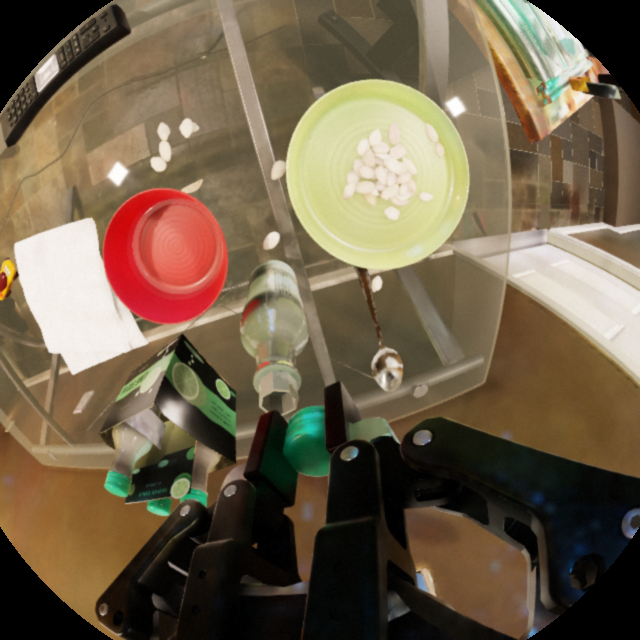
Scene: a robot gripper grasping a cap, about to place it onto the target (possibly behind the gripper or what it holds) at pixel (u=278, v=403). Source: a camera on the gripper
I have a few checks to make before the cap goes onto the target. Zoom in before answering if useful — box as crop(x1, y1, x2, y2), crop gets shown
crop(230, 350, 380, 500)
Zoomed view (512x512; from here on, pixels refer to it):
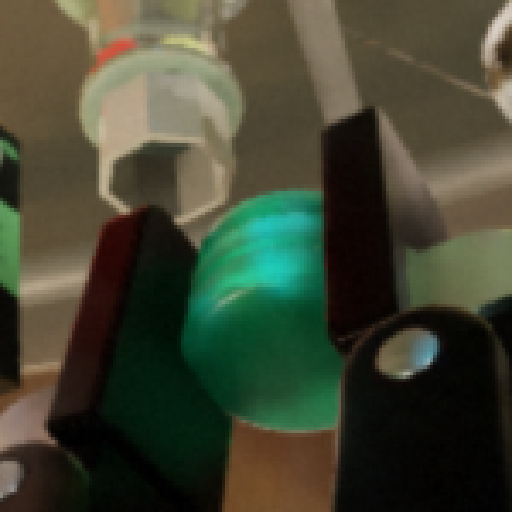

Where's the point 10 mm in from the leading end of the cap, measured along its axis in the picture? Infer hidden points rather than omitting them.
(297, 324)

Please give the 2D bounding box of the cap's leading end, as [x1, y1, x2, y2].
[195, 188, 401, 349]

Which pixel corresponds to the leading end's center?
(298, 274)

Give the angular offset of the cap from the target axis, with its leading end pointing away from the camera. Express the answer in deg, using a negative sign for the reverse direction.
19

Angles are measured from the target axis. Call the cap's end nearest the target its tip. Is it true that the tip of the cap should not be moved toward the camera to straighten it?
No

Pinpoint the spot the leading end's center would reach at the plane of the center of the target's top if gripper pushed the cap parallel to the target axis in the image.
(271, 144)

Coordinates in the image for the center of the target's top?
(166, 181)

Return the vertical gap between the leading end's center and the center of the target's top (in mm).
23.2

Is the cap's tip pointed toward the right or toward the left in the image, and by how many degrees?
Toward the right, 9°

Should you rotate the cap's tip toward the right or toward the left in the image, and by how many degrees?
Toward the left, 9°

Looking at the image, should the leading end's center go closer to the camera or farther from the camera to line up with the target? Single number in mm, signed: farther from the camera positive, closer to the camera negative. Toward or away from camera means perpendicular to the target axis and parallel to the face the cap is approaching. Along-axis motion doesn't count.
5.1

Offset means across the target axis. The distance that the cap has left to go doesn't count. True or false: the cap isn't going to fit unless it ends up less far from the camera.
False

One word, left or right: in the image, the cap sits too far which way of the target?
right

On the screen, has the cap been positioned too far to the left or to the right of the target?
It has been positioned too far to the right.

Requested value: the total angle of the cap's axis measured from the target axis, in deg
21
